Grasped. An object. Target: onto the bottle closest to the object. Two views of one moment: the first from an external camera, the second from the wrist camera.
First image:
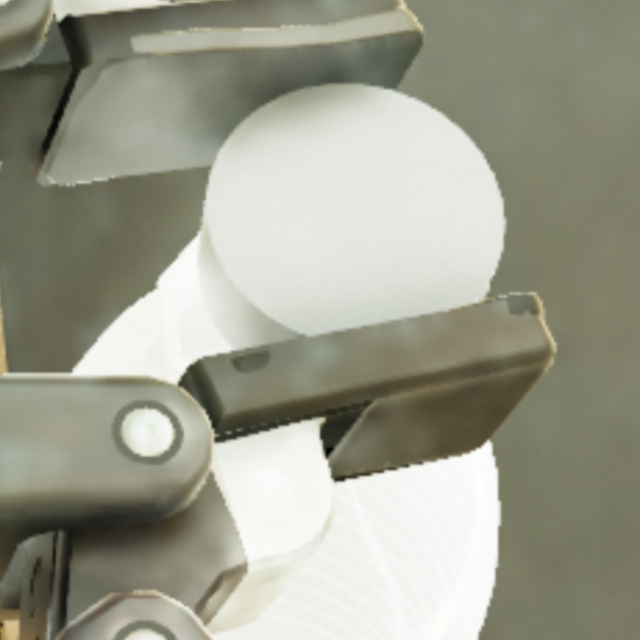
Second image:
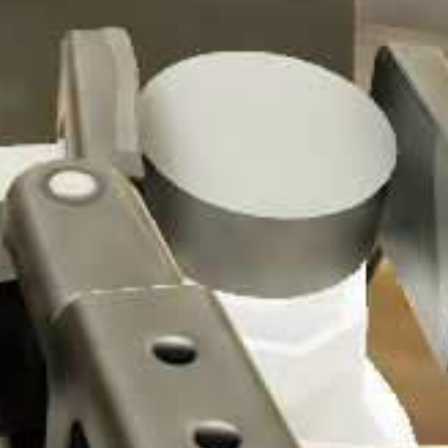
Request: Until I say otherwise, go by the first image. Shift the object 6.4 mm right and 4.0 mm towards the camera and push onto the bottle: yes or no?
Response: No. That move goes the wrong way. Swing the object's back end 4° left, pivoting on its bottom. Shift the object 6.4 mm left and 4.0 mm towards the camera. Then guide it straight on.
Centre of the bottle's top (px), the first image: (274, 307)
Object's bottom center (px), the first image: (340, 267)
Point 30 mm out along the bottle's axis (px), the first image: (283, 156)
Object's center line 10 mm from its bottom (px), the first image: (354, 220)
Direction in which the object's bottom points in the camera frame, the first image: [-0.13, 0.51, 0.85]
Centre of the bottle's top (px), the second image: (264, 269)
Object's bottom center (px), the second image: (250, 207)
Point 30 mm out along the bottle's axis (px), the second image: (299, 73)
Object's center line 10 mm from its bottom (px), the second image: (261, 141)
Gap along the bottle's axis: 2.4 mm
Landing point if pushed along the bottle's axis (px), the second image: (247, 221)
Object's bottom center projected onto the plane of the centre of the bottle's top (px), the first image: (339, 278)
